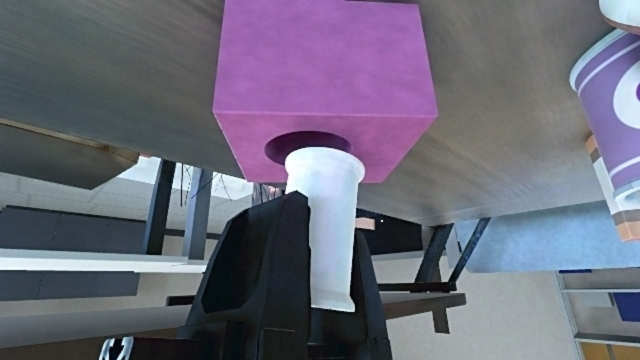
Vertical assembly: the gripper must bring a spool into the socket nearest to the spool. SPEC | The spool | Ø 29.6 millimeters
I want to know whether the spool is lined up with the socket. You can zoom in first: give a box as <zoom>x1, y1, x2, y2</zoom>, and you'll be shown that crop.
<zoom>200, 100, 430, 330</zoom>
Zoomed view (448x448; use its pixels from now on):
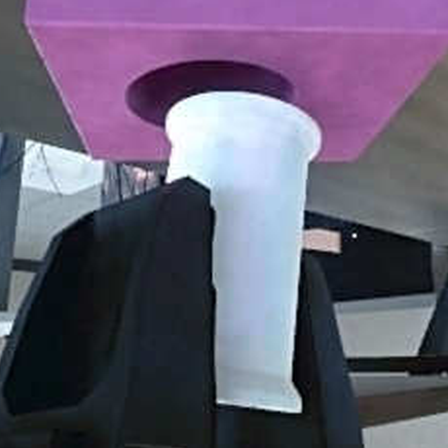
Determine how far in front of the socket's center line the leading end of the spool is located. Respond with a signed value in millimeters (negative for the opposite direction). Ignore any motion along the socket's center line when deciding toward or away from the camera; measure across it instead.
-0.9
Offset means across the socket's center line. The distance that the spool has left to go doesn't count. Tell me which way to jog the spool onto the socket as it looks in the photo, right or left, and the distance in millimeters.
Left, 6.0 millimeters
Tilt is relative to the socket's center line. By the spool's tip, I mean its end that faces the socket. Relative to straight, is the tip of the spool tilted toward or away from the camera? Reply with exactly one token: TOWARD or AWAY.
AWAY
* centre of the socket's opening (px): (211, 102)
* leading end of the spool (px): (243, 131)
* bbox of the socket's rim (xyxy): [125, 59, 296, 133]
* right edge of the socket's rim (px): (296, 100)
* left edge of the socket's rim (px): (126, 103)
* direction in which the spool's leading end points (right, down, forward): [0.12, -0.90, 0.41]
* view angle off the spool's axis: 63°
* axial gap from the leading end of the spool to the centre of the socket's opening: 5.9 mm
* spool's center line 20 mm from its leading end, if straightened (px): (246, 233)
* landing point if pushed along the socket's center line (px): (242, 103)
